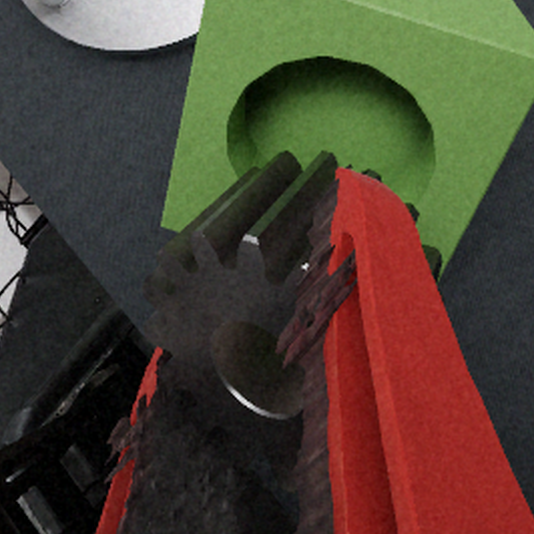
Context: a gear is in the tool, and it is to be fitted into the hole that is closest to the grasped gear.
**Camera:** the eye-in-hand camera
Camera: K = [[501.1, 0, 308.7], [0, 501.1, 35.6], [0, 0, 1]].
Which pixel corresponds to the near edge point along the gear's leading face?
(349, 156)
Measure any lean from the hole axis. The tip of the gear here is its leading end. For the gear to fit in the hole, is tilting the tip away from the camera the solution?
No
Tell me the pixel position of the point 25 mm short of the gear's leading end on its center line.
(258, 366)
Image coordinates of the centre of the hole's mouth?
(327, 152)
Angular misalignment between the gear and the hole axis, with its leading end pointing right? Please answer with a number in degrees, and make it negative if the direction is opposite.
17
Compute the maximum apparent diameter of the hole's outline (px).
212 px
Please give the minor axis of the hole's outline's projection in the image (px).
175 px
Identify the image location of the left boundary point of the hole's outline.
(225, 132)
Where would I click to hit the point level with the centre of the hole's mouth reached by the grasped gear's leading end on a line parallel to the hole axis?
(340, 173)
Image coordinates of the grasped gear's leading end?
(328, 255)
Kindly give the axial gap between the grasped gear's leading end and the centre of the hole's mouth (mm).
23.9 mm
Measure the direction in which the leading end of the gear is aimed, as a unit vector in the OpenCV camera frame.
[0.43, -0.24, 0.87]
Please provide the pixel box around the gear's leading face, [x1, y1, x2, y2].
[232, 149, 444, 355]
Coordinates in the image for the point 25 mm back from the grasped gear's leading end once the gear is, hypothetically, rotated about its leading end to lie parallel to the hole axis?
(307, 395)
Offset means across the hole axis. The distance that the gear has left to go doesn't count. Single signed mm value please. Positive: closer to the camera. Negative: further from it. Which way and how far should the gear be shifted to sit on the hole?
5.0
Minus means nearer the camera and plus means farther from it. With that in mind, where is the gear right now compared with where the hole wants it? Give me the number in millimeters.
+5.0 mm
